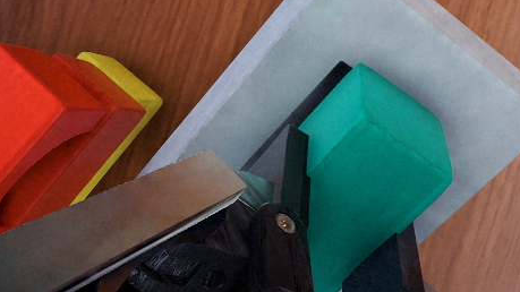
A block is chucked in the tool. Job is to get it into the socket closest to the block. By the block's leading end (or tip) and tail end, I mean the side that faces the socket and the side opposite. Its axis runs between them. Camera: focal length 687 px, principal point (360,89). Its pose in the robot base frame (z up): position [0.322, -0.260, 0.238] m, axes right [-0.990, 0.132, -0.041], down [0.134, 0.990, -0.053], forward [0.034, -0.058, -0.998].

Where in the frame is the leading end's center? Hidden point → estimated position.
(331,162)

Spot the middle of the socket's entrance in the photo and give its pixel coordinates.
(313,168)

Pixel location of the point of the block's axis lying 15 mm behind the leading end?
(329,195)

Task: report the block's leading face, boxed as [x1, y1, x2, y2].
[227, 57, 441, 252]

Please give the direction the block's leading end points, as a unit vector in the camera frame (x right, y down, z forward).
[-0.02, -0.47, 0.88]

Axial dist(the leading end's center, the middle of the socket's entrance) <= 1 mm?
yes

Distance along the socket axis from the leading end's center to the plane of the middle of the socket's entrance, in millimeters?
0.9 mm

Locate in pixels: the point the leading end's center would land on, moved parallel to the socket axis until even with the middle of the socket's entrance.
(331,160)

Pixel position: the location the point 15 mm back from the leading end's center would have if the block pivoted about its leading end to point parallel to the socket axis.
(330,195)

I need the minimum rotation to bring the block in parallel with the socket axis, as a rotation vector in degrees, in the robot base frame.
[-1, -1, 0]

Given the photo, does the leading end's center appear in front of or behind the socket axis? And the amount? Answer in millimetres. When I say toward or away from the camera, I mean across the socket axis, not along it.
2.9 mm in front

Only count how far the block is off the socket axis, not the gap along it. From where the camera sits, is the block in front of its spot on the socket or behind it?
in front

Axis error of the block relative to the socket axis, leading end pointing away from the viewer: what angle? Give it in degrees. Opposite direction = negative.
1

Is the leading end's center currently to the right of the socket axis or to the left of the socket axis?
right

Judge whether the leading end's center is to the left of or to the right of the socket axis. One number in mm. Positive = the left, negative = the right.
-4.9

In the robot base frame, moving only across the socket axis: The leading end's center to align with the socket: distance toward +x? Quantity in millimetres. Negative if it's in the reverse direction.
5.4

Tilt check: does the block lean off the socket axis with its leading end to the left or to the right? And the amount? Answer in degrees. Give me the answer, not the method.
1° right

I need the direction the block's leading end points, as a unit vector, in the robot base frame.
[-0.02, -0.52, -0.86]
